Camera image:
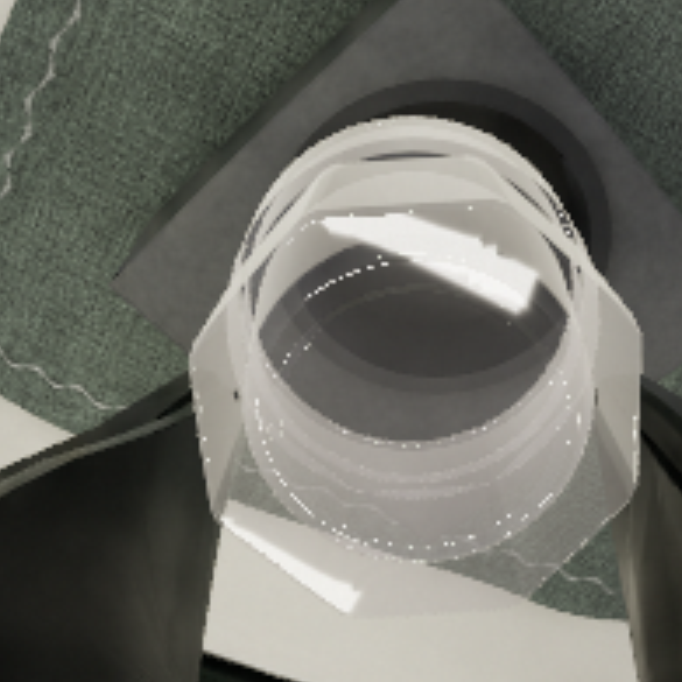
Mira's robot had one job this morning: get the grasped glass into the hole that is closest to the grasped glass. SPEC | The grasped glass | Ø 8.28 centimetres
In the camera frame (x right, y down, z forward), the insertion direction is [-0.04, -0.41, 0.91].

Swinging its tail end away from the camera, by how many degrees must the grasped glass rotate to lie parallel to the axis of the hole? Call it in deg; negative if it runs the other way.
15
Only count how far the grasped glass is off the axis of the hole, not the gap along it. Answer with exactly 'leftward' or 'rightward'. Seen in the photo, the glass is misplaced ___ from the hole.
leftward
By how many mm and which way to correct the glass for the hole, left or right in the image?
8.9 mm right
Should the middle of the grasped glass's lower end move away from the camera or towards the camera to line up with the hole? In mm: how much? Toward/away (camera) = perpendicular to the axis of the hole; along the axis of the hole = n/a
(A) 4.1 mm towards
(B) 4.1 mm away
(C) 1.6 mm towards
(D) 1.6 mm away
B
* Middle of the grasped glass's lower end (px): x=411, y=289
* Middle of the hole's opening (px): x=441, y=249
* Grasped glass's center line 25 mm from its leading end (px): x=412, y=315
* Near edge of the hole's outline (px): x=426, y=102
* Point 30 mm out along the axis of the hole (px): x=449, y=300
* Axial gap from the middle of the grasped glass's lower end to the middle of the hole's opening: 30.0 mm
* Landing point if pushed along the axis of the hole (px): x=407, y=239
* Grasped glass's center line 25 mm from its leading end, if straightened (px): x=414, y=343
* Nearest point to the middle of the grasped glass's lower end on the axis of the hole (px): x=449, y=300
